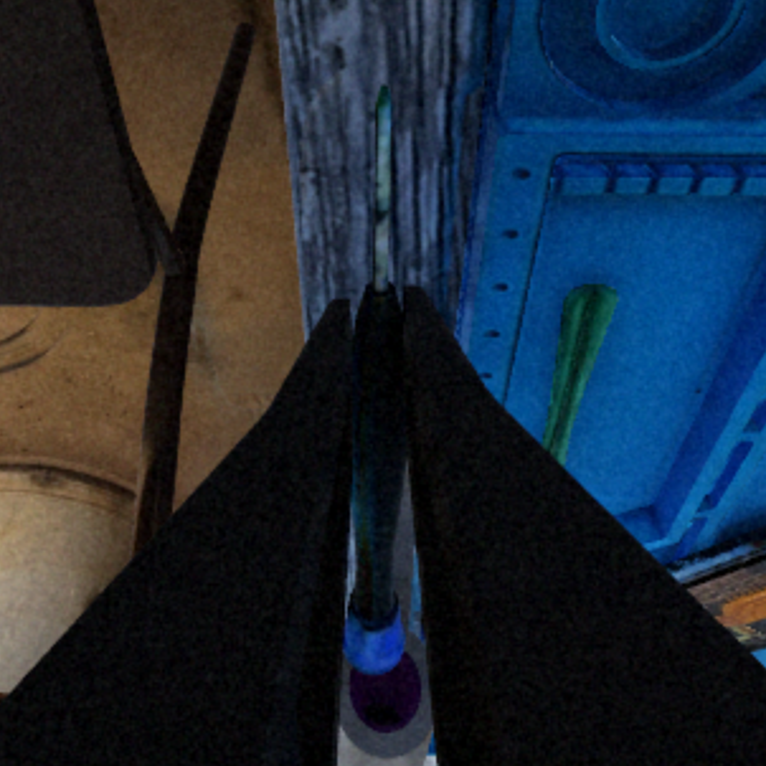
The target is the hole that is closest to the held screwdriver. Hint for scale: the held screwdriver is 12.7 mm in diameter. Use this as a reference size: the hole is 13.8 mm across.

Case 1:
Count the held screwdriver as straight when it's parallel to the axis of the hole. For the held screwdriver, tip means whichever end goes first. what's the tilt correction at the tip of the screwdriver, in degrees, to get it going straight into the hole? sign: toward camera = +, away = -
-14°

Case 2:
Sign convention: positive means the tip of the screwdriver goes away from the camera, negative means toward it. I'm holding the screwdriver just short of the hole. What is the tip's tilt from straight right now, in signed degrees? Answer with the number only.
-14

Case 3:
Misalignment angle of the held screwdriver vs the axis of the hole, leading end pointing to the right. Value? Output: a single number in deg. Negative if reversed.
3

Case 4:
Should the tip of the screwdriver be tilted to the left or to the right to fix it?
The tip should be tilted to the left.

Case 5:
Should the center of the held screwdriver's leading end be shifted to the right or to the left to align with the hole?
Right

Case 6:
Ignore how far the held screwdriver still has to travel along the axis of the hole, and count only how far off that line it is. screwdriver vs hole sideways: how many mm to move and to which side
3 mm, right

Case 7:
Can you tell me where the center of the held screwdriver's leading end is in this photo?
(372, 642)

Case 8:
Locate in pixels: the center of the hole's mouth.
(385, 685)

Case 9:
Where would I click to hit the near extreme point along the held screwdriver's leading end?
(368, 677)

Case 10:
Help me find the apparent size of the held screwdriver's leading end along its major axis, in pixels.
68

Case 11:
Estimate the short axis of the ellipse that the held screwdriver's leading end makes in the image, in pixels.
63

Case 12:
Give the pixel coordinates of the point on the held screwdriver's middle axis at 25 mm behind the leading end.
(374, 555)

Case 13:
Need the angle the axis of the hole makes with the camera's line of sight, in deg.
15

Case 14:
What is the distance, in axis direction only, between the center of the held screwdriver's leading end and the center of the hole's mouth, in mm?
24

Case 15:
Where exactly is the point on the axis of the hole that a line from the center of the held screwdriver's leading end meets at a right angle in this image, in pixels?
(389, 645)
